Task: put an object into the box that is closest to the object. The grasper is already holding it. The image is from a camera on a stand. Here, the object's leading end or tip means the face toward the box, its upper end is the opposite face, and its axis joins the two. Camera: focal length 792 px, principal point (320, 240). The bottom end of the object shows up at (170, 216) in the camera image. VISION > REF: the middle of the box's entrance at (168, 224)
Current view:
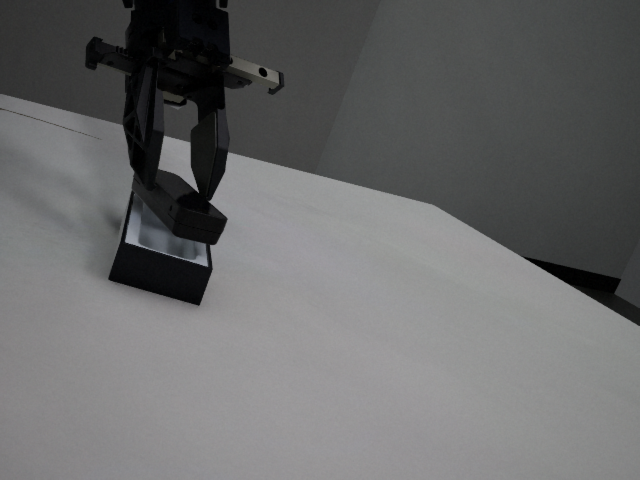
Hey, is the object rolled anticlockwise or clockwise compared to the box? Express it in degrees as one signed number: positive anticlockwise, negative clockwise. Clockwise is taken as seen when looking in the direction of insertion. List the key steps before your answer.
Across its leading end, its midline runs from (149, 210) to (191, 221)
Matched to the box, that would run from (148, 208) to (192, 223)
So it's rolled about 18° anticlockwise
So: 18

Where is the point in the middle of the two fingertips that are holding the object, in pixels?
(178, 196)

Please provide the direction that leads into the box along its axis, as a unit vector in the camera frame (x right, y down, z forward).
[-0.35, 0.91, 0.23]

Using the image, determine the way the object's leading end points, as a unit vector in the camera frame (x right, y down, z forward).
[-0.35, 0.92, 0.18]

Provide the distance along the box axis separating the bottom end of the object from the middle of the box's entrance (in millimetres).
5.2 mm

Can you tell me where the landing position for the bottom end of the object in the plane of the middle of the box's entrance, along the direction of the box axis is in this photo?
(167, 224)
